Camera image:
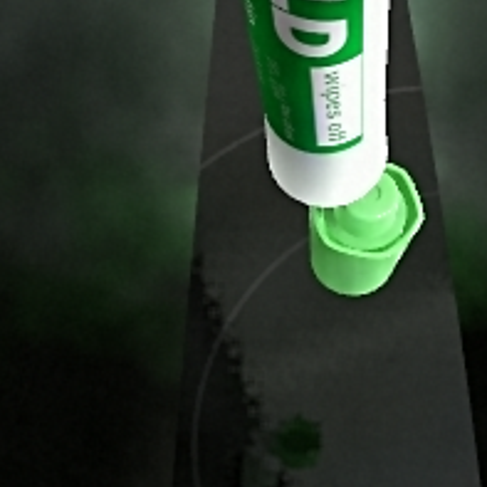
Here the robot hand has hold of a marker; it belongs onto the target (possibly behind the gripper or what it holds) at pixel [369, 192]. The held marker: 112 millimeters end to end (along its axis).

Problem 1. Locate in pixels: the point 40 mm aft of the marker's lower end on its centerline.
[317, 19]
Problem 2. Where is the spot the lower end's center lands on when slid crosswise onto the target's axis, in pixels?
[371, 184]
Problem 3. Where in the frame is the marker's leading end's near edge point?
[315, 206]
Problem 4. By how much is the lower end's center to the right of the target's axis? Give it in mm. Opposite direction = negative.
-8.0
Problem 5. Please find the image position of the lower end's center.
[327, 152]
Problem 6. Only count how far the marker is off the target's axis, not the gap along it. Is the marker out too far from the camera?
Yes
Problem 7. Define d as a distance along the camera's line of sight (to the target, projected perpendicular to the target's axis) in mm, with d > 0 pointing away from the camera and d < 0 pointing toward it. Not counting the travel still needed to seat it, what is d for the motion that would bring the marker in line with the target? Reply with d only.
-4.1
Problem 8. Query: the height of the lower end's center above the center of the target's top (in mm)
2.9 mm
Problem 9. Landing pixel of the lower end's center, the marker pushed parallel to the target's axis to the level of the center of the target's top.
[326, 161]
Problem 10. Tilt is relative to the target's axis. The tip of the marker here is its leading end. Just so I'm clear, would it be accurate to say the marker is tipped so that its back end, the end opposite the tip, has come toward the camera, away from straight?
Yes
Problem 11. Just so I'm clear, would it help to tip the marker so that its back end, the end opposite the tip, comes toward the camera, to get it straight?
No
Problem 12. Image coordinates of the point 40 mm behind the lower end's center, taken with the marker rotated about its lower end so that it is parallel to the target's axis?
[350, 0]
